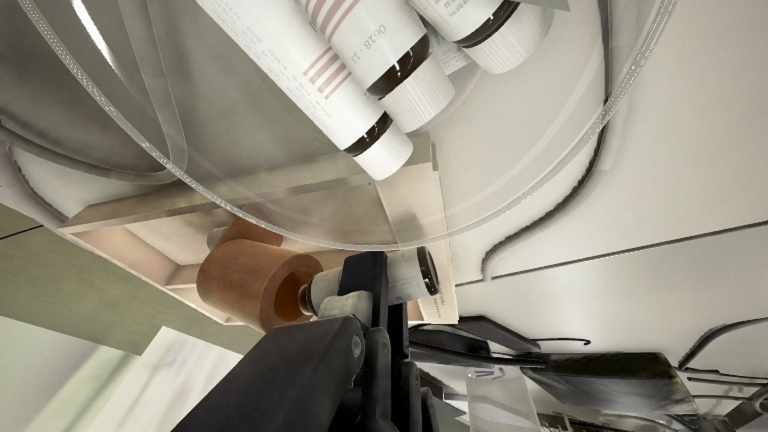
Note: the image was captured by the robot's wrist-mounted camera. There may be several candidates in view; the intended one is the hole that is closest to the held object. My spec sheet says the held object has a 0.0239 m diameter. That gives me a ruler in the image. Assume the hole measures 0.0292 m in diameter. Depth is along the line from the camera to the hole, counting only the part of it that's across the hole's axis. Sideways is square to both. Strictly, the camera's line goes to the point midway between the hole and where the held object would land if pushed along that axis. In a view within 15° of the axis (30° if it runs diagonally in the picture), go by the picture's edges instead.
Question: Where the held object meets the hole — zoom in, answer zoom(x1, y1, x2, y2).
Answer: zoom(170, 172, 430, 432)
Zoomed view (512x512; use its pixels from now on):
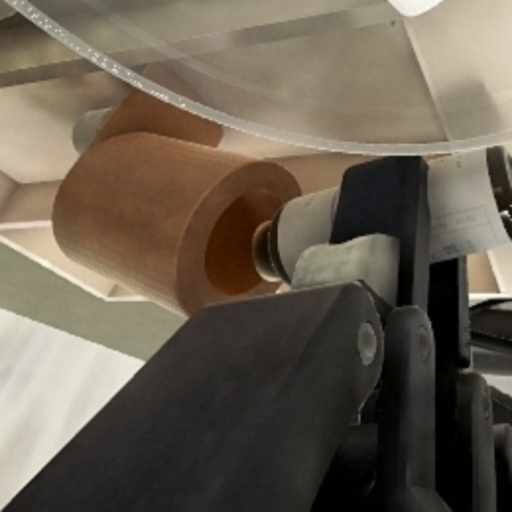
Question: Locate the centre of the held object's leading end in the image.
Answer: x=271, y=250
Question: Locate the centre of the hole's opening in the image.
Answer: x=249, y=241
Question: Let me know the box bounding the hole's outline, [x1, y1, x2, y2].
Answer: [204, 189, 287, 295]
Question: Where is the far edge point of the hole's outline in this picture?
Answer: x=281, y=252
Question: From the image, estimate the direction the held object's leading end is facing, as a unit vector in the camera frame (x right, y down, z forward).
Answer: [-0.92, 0.30, 0.26]
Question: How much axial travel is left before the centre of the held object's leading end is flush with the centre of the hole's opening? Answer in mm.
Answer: 7.6 mm
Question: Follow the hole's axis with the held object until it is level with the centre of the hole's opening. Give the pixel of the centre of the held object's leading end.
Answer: x=251, y=244
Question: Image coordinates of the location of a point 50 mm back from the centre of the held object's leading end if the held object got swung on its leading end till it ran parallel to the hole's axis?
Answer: x=432, y=307
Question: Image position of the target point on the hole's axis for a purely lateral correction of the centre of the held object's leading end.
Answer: x=269, y=248
